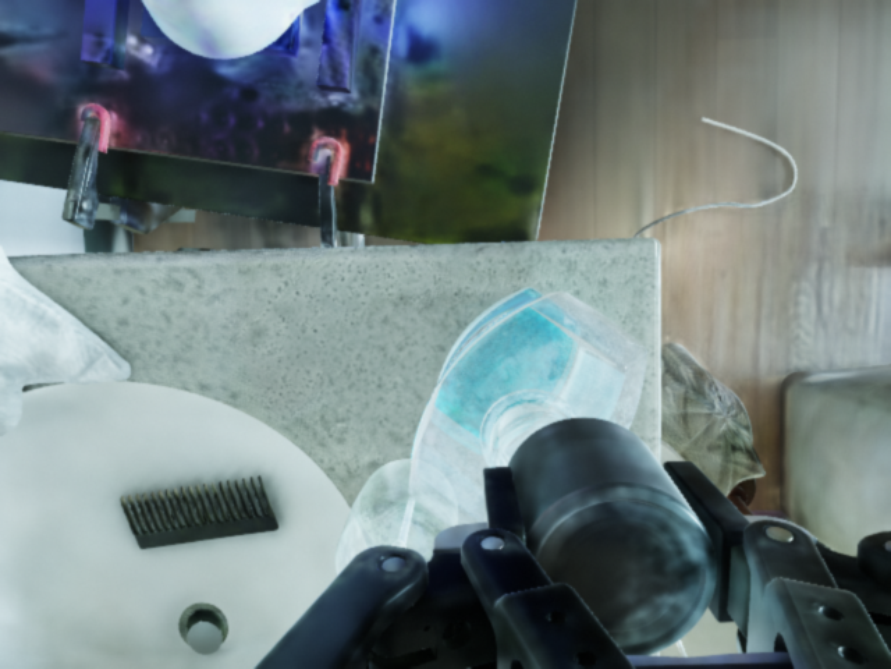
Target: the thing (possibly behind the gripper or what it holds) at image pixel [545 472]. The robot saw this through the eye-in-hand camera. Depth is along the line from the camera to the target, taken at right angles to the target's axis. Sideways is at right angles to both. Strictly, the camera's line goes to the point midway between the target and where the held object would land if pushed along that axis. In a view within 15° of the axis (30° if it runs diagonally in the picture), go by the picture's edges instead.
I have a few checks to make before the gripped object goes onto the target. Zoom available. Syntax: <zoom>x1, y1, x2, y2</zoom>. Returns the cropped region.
<zoom>410, 320, 710, 620</zoom>
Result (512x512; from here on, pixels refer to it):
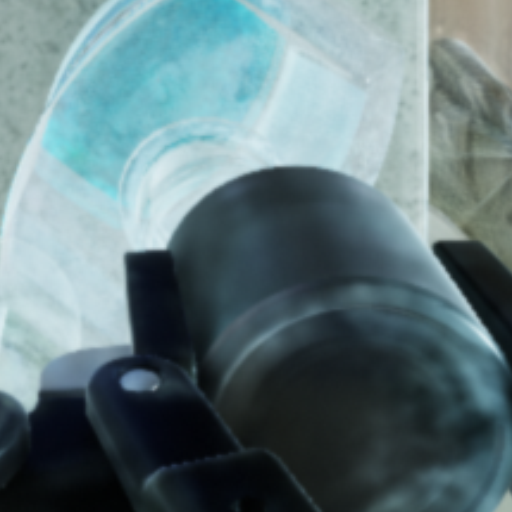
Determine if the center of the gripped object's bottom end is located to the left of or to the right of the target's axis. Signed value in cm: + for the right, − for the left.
0.8
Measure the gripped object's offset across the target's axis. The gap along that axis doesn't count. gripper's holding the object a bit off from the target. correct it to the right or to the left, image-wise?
to the left
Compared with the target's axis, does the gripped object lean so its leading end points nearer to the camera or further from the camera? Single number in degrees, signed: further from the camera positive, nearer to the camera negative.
-5
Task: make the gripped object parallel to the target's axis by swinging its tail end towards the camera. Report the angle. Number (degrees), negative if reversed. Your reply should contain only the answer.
5
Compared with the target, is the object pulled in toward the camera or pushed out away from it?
Pulled in
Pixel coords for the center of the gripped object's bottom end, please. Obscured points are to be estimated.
(292, 288)
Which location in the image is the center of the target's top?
(230, 259)
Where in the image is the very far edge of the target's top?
(266, 336)
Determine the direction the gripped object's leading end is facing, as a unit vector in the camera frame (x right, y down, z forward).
[0.03, -0.19, 0.98]
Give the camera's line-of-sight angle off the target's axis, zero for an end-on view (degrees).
19°
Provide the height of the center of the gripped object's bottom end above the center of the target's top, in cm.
4.3 cm
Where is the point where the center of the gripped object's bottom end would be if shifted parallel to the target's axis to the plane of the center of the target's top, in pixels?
(253, 215)
